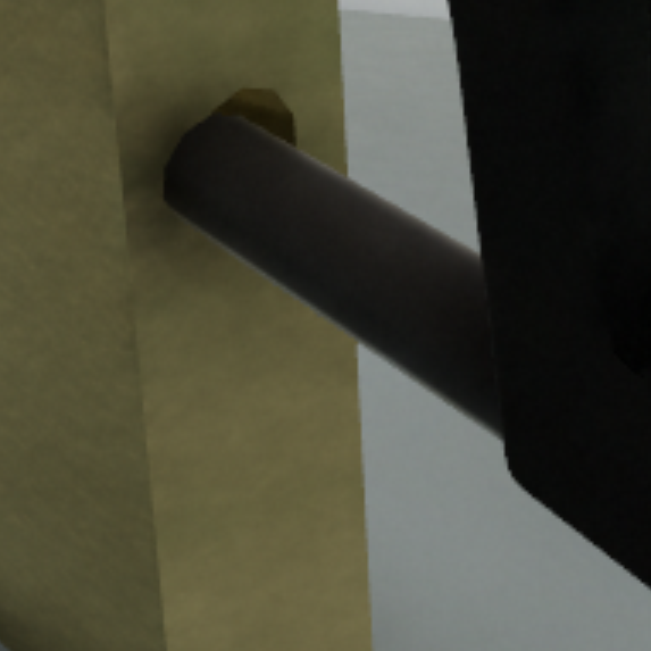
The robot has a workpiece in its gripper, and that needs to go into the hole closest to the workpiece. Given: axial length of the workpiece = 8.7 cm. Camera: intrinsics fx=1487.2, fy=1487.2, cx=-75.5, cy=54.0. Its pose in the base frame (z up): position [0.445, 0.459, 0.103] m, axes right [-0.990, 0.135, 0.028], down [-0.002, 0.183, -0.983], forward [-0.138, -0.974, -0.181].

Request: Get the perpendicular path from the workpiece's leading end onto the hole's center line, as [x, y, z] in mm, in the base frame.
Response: [-5.6, -2.4, 0.4]
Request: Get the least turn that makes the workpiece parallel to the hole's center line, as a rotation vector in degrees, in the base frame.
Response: [11, 5, -1]
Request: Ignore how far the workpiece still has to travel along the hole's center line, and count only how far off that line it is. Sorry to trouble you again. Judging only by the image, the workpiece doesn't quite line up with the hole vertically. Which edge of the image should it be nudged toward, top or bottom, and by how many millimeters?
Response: Top, 2.4 mm
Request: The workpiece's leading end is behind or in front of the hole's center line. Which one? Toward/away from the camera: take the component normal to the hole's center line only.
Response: In front
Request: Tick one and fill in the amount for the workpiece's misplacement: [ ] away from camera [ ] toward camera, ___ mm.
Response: Toward camera, 5.6 mm
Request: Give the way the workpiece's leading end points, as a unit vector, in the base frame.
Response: [0.41, -0.89, 0.20]
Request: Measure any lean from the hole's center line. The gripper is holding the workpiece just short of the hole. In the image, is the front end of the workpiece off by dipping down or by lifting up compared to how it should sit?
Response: up
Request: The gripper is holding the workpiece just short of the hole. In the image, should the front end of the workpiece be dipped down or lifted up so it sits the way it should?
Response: down
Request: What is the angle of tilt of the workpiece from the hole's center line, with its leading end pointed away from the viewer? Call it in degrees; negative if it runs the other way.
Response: -4.8
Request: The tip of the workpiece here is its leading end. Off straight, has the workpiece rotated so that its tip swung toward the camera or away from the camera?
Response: Toward the camera
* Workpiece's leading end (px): (208, 167)
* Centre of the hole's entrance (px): (247, 153)
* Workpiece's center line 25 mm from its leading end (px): (416, 298)
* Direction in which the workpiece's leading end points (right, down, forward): [-0.52, -0.36, 0.78]
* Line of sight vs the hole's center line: 45.9°
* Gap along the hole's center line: 1.4 mm
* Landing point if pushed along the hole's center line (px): (198, 163)
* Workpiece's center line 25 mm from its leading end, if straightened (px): (423, 240)
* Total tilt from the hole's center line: 11.5°
